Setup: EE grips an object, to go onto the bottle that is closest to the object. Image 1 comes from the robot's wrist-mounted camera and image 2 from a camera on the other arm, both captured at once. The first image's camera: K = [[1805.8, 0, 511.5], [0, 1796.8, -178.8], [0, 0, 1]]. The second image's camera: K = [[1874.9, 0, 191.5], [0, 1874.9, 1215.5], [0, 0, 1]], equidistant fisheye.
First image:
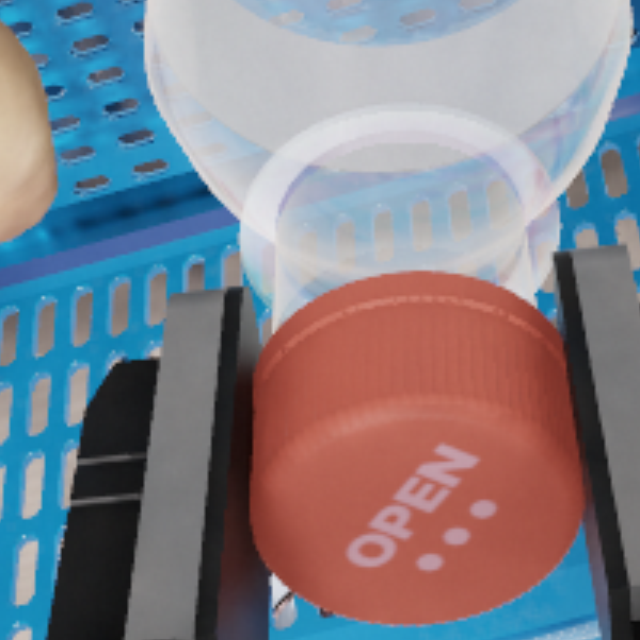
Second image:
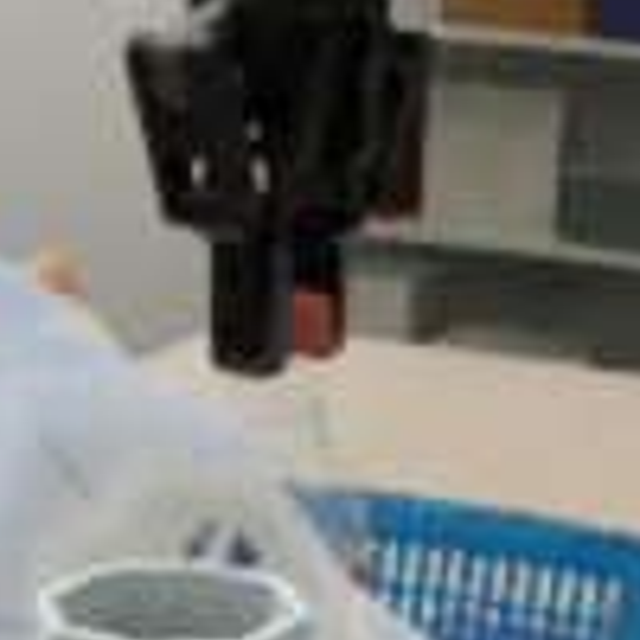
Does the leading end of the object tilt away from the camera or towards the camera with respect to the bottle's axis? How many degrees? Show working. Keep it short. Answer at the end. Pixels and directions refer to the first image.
If it were straight, the object would be seen about 47° from end-on
It's seen about 47° from end-on
Its tail end leans 47 - 47 = 0°
Answer: 0°
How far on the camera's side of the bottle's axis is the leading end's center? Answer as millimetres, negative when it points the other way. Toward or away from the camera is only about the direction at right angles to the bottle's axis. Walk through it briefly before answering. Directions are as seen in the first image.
The first image: leading end at (413, 388), bottle at (401, 239)
The second image: leading end at (282, 345), bottle at (278, 409)
Let g be the gap along the axis, d the offset away from the first image's camera, and s the offset to the right in the first image
s ≈ 0.4 mm
In the first image it looks 13.2 mm out along the axis: 0.67 g + 0.74 d = 13.2
In the second image it looks 19.0 mm out along the axis: 0.97 g - 0.12 d + 0.19 s = 19.0
Solving: g = 19.5 mm, d = 0.2 mm
Answer: -0.2
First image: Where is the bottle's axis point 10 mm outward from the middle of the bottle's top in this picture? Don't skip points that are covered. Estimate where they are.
(405, 311)
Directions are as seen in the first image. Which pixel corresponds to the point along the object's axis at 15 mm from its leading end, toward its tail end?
(419, 525)
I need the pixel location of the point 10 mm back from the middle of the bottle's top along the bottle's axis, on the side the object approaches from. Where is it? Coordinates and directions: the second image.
(279, 376)
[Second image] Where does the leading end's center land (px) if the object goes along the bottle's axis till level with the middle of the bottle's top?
(279, 409)
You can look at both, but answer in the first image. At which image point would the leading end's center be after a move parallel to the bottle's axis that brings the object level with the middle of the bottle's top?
(405, 240)
